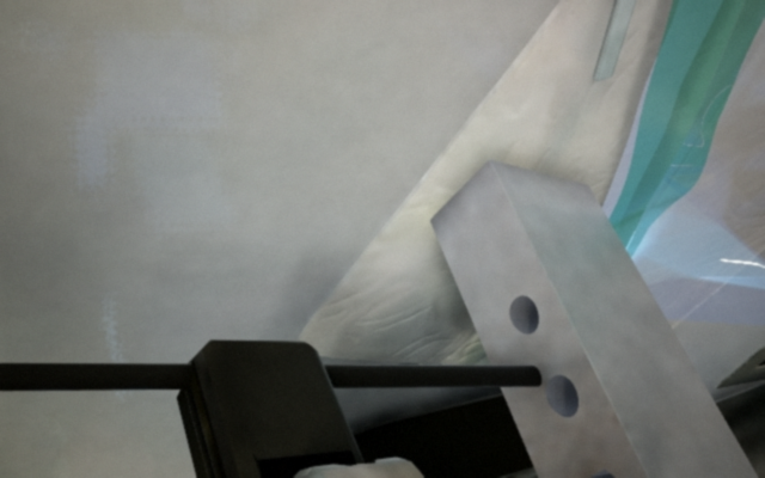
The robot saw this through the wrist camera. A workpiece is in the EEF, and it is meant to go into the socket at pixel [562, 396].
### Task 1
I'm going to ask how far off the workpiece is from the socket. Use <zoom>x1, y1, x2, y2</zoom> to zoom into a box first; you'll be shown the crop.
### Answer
<zoom>380, 248, 610, 478</zoom>
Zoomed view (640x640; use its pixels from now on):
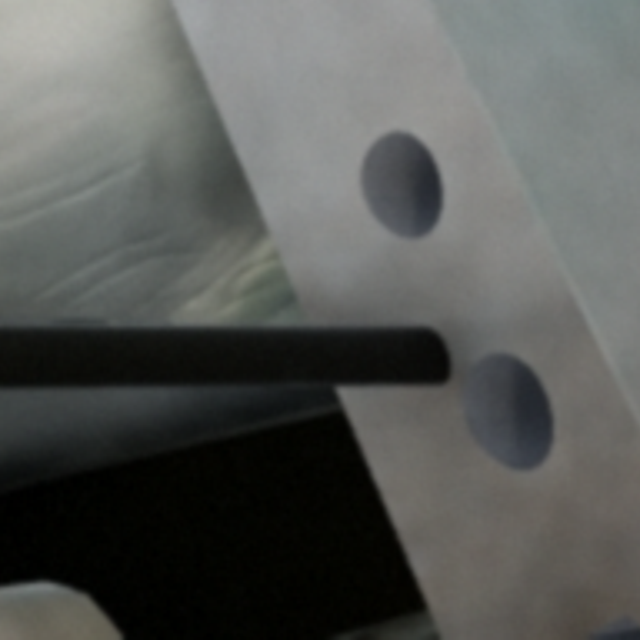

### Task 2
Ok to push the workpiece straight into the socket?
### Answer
Not yet. Shift the workpiece 4.5 mm toward the bottom of the picture and 7.0 mm toward the viewer. Then guide it straight in.
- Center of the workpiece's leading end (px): (430, 356)
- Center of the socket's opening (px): (507, 412)
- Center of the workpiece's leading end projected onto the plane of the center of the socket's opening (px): (433, 356)
